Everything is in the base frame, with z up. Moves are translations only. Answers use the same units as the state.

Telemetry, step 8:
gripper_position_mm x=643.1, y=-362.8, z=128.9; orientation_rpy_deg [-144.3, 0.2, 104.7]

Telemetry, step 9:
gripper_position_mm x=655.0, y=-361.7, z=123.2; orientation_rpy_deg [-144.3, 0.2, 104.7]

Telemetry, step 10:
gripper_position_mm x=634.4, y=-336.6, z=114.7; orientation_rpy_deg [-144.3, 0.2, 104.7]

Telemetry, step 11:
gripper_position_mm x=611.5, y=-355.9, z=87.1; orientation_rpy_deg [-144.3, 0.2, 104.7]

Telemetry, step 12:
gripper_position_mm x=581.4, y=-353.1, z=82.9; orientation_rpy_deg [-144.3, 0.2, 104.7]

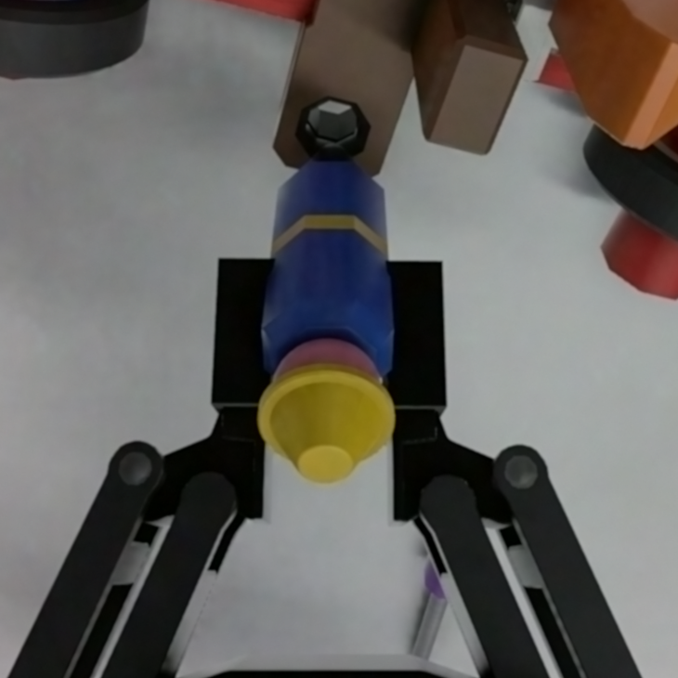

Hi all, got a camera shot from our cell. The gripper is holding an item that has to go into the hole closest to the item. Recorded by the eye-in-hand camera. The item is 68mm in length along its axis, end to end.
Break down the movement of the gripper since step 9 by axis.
x=-73.6, y=8.6, z=-40.3
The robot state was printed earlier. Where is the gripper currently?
x=581.4, y=-353.1, z=82.9
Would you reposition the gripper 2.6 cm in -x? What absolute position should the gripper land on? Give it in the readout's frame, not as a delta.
x=555.4, y=-353.1, z=82.9
